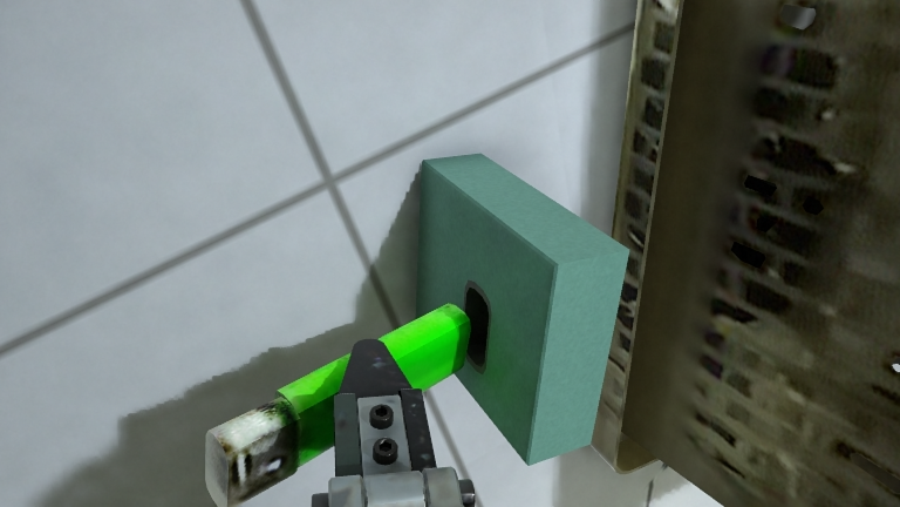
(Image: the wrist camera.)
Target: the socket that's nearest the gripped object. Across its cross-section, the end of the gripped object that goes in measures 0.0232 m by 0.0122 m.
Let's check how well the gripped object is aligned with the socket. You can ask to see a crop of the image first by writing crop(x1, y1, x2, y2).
crop(140, 67, 580, 507)
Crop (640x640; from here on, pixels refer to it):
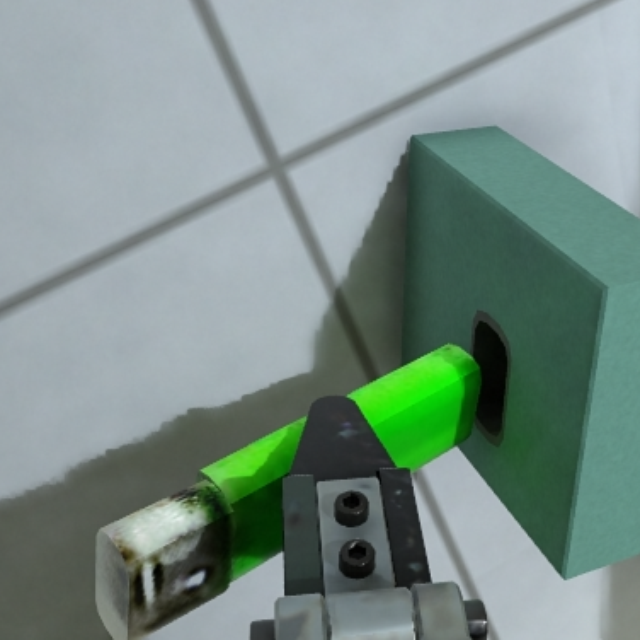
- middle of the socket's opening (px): (488, 379)
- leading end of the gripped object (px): (457, 392)
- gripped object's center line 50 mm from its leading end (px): (262, 494)
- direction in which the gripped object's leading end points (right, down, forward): [0.72, -0.30, 0.62]
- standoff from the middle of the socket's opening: 5.6 mm
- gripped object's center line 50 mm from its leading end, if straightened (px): (229, 448)
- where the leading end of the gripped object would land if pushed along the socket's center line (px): (479, 387)
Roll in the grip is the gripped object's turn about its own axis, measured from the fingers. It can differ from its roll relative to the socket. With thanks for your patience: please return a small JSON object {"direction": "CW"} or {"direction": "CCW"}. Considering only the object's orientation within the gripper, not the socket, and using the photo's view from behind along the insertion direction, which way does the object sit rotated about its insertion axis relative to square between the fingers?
{"direction": "CW"}
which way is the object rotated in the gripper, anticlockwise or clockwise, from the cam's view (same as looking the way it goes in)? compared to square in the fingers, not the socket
clockwise
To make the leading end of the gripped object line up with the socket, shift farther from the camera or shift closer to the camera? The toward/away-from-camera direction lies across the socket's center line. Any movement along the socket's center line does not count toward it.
closer
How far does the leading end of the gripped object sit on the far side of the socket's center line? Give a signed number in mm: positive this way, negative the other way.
+5.0
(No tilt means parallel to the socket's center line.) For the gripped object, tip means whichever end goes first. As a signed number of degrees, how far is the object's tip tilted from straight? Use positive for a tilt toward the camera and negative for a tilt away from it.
-13°
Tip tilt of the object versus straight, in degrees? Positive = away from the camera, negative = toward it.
+13°
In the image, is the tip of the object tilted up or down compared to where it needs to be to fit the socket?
up
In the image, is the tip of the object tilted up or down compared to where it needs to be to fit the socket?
up
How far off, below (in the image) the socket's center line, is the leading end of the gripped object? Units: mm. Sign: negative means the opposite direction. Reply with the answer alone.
+1.3
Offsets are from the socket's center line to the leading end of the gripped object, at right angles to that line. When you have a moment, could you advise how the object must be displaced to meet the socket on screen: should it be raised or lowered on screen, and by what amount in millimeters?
Raised, 1.3 mm
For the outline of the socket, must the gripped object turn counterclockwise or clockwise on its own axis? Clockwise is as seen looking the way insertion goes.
counterclockwise
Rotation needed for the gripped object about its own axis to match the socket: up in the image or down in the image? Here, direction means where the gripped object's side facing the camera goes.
up
